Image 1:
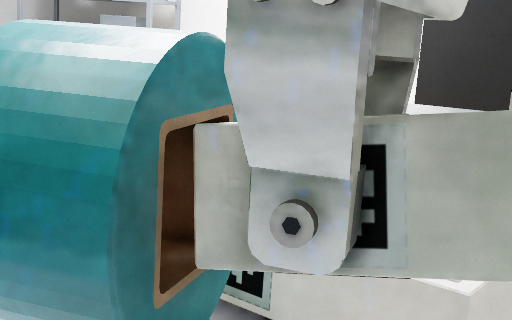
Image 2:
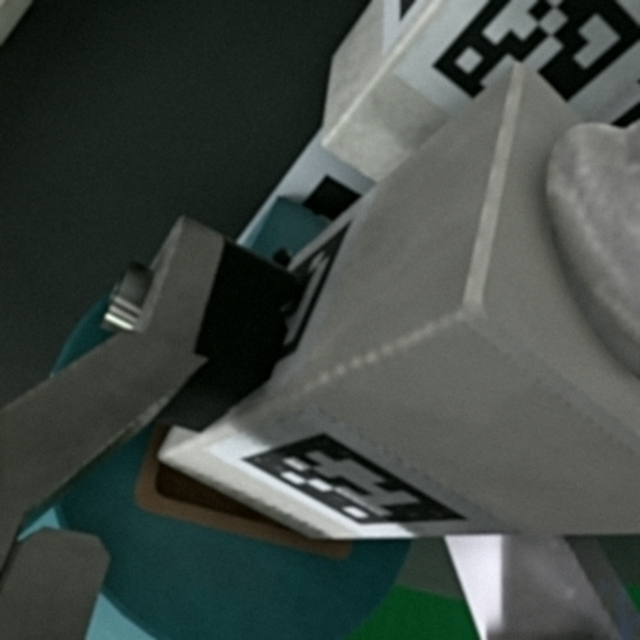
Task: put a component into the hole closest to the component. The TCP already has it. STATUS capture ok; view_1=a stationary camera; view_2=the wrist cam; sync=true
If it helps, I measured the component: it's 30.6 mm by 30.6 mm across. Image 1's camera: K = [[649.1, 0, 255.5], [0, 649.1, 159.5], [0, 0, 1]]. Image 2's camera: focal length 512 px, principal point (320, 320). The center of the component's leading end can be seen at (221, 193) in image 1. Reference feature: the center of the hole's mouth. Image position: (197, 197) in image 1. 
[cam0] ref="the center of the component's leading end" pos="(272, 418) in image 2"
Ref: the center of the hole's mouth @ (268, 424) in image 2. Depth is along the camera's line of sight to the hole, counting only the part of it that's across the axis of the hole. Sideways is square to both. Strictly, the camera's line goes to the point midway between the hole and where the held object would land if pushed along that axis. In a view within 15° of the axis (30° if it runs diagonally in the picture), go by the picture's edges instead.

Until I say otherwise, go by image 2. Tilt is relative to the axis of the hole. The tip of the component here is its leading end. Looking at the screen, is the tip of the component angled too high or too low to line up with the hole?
Too high

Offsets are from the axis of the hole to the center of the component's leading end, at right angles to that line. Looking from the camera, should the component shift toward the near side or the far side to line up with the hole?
Far side

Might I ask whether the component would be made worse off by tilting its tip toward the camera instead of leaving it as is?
No

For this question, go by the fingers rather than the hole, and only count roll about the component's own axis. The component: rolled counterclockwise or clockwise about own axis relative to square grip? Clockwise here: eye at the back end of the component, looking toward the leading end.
Clockwise

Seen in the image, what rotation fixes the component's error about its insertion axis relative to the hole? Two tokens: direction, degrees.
anticlockwise 10.3
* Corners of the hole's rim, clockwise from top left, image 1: (165, 132), (229, 113), (222, 247), (158, 297)
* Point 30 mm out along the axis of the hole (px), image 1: (325, 218)
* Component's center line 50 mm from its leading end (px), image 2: (502, 323)
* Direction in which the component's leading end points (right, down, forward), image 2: [-0.53, 0.34, 0.78]
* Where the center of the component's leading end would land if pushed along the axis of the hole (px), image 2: (259, 428)
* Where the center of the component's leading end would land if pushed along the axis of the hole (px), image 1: (200, 190)

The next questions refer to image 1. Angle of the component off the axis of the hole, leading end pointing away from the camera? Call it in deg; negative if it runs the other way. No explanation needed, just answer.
3.5

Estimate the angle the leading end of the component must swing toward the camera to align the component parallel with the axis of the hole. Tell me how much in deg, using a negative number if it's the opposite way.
3.5
